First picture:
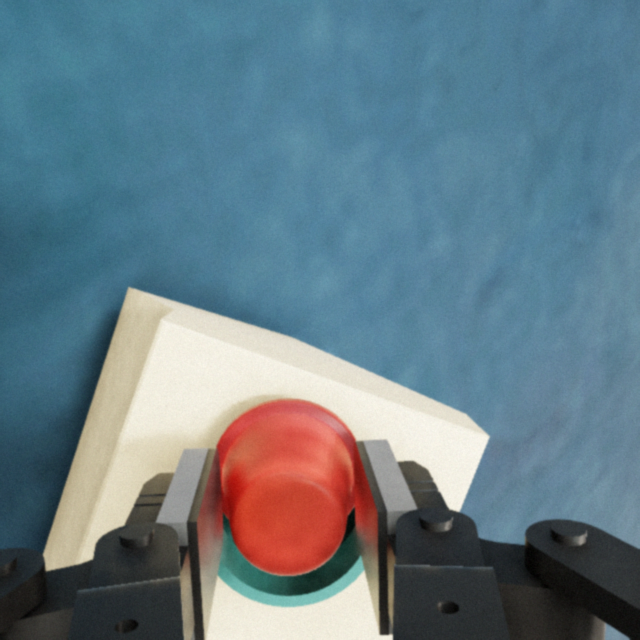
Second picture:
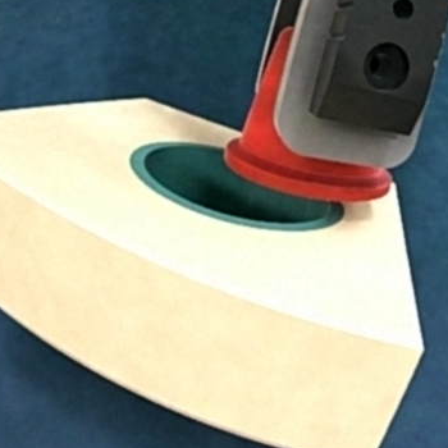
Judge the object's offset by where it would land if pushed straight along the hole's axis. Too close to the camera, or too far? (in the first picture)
Too close.
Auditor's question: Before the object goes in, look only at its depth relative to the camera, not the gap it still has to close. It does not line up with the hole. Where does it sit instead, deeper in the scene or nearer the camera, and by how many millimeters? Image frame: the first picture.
Nearer the camera, 13.1 mm
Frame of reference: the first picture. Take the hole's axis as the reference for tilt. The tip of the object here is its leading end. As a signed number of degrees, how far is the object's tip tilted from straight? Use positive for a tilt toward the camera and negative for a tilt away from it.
+5°
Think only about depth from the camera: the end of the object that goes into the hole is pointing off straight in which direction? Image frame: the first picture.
Toward the camera
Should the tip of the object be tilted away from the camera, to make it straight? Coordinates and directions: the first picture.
Yes
